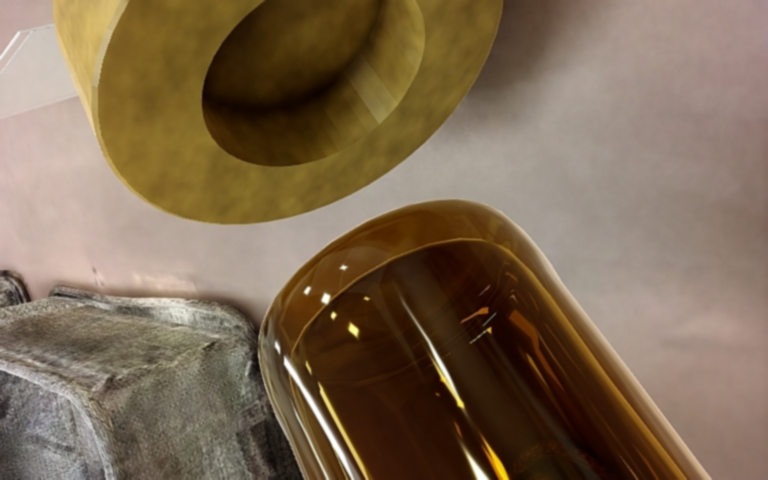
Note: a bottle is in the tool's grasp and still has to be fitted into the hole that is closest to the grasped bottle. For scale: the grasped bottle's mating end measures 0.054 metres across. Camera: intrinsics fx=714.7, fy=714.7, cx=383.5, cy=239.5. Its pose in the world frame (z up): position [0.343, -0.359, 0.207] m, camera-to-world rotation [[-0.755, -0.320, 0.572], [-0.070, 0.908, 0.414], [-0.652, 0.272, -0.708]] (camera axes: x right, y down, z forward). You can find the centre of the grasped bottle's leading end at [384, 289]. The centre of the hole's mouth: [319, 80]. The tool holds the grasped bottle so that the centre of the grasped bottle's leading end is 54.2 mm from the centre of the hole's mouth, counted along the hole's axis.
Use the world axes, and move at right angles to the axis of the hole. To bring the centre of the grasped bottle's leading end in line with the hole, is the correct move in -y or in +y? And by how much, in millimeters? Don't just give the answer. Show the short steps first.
Move right ≈ 11.4 mm, along [-0.47, -0.55, -0.69]
Move away from the camera ≈ 4.3 mm, along [0.19, 0.70, -0.68]
y: 11.4 × -0.55 + 4.3 × 0.7 = -3.3 mm
=> 3.3 mm -y

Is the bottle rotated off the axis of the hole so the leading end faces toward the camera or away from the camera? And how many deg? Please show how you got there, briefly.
If it were straight, the bottle would be seen about 65° from end-on
It's seen about 61° from end-on
Its back end leans 65 - 61 = 4° toward the camera, so its leading end points away from the camera
=> 4° away

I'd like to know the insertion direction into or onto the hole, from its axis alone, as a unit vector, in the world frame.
[0.86, -0.45, -0.23]

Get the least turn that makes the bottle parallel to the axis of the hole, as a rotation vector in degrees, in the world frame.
[-2, -3, -3]

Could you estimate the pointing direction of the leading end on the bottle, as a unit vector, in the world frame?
[0.87, -0.40, -0.30]

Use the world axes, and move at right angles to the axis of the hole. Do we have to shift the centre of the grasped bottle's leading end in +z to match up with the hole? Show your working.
Move right ≈ 11.4 mm, along [-0.47, -0.55, -0.69]
Move away from the camera ≈ 4.3 mm, along [0.19, 0.70, -0.68]
z: 11.4 × -0.69 + 4.3 × -0.68 = -10.8 mm
=> No

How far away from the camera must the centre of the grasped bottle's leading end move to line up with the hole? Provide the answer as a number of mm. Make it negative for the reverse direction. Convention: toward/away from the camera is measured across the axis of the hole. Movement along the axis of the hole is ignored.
+4.3

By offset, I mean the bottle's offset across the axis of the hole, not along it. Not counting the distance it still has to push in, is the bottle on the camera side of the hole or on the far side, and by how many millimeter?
On the camera side, 4.3 mm.
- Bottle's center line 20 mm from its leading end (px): [436, 378]
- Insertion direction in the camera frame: [-0.47, -0.75, 0.47]
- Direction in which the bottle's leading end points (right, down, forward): [-0.43, -0.72, 0.54]
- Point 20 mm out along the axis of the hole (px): [360, 141]
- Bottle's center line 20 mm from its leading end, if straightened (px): [439, 380]
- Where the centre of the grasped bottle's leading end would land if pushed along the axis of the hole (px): [269, 96]
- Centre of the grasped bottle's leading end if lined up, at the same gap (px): [441, 264]
